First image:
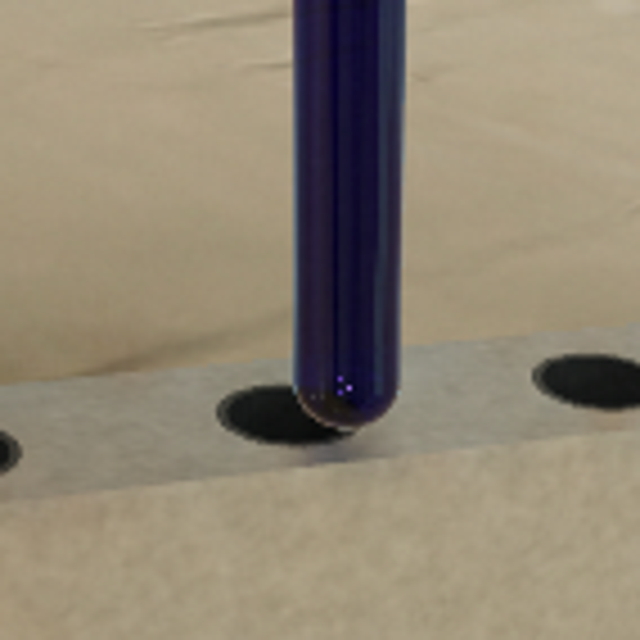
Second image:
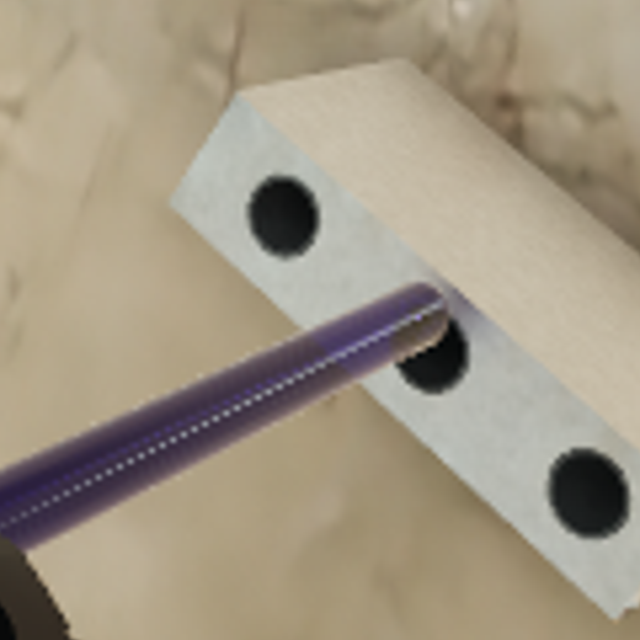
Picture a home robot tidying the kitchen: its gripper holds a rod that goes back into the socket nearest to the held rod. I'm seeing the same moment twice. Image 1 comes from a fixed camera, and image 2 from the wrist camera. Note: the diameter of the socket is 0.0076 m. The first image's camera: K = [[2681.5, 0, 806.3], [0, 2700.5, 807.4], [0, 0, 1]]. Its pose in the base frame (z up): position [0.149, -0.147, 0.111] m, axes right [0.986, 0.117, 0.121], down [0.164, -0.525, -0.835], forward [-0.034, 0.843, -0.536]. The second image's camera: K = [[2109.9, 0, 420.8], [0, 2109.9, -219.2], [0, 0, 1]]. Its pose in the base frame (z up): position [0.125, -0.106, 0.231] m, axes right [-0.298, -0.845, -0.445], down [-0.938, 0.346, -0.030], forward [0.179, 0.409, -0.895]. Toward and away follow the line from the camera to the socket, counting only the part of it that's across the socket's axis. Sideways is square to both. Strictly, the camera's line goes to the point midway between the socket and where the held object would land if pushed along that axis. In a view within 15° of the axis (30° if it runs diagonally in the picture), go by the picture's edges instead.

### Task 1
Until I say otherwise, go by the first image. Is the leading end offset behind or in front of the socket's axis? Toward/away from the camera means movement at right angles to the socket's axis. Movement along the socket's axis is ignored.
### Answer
In front

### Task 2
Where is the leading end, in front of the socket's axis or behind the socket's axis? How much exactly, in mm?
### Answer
2.8 mm in front

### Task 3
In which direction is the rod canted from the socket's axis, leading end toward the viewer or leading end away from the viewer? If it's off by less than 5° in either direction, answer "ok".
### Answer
ok
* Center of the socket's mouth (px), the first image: (290, 414)
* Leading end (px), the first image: (346, 423)
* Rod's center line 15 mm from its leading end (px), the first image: (348, 182)
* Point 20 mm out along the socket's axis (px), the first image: (296, 91)
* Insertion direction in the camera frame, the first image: [-0.12, 0.84, 0.54]
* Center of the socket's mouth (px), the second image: (430, 350)
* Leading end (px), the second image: (430, 308)
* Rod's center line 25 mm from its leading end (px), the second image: (311, 366)
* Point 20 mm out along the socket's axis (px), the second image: (334, 396)
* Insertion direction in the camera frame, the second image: [0.45, 0.03, 0.89]
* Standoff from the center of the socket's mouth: 0.9 mm
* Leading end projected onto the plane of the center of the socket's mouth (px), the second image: (434, 306)
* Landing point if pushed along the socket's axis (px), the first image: (345, 438)
